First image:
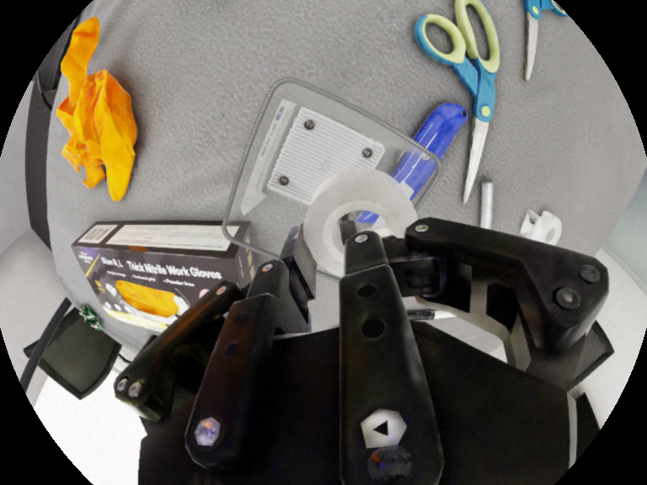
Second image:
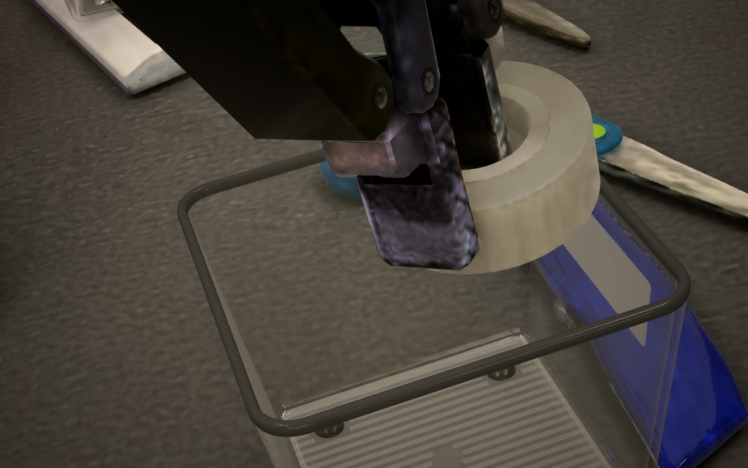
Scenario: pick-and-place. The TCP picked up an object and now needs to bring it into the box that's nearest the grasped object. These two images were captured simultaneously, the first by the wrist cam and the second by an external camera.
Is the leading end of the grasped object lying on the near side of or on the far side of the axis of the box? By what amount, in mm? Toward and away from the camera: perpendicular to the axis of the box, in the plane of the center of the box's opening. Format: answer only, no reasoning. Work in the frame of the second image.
Far side, 6 mm
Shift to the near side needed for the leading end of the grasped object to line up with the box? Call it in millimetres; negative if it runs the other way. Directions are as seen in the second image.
6
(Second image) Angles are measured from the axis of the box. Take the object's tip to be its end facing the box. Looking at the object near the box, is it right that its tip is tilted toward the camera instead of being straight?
No
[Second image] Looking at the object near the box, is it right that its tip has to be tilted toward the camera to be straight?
Yes
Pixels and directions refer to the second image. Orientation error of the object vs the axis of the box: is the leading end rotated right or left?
Right
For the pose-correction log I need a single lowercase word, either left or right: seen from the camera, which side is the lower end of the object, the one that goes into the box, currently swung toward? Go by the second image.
right
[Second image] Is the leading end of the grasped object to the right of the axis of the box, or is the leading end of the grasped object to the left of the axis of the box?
Right
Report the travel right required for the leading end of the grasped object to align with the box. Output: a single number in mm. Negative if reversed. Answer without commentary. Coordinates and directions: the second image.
-18
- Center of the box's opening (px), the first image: [327, 199]
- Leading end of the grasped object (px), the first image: [360, 217]
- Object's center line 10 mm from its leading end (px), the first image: [361, 226]
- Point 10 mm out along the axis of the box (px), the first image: [327, 207]
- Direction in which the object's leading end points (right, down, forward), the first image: [0.11, -0.56, 0.82]
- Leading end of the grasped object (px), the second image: [484, 193]
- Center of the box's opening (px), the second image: [411, 236]
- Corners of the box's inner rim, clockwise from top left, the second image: [178, 193], [520, 93], [694, 288], [265, 429]
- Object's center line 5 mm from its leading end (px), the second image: [481, 177]
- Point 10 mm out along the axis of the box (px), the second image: [406, 201]
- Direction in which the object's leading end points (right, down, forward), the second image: [0.21, 0.73, 0.65]
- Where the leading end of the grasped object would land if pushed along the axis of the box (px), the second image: [486, 211]
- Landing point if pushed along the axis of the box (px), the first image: [359, 212]
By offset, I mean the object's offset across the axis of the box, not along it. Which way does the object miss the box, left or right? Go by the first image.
right
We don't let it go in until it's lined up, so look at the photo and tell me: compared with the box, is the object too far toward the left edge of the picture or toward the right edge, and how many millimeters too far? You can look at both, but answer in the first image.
Toward the right edge, 15 mm
